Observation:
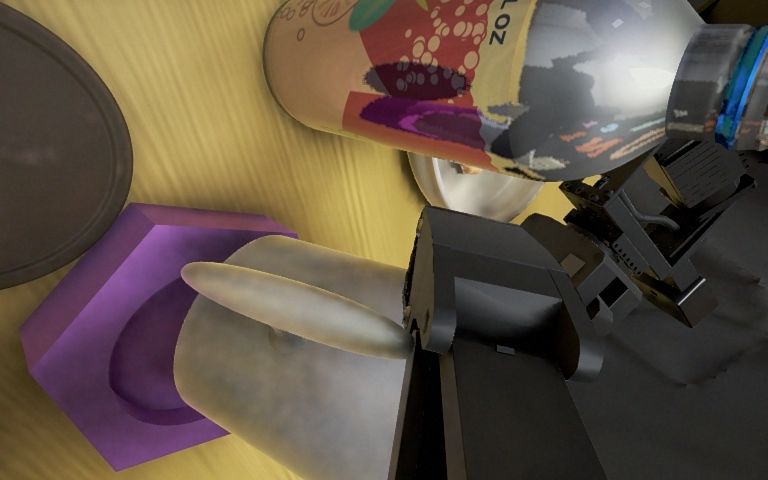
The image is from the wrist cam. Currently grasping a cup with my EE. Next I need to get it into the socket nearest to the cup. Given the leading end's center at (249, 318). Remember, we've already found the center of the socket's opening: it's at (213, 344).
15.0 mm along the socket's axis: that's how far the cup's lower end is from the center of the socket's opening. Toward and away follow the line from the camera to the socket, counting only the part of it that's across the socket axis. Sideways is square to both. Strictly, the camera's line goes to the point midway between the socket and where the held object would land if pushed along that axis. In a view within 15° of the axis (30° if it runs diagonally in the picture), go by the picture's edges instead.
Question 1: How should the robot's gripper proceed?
Tilt the cup's rear end 16 degrees to the left and 14 degrees toward the viewer, pivoting on its leading end. Move the cup 17.9 mm to the left and 10.1 mm away from the viewer. Then guide it straight in.
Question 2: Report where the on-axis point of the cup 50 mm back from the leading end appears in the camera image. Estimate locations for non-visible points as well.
(349, 364)
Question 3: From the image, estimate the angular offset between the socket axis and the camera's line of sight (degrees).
40 degrees
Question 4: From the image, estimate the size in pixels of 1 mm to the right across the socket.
2.5
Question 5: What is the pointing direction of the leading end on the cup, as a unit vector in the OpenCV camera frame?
[-0.89, -0.29, 0.34]
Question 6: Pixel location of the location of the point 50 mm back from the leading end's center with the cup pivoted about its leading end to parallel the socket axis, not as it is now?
(317, 381)
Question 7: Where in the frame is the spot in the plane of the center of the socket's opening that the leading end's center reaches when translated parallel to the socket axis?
(233, 303)
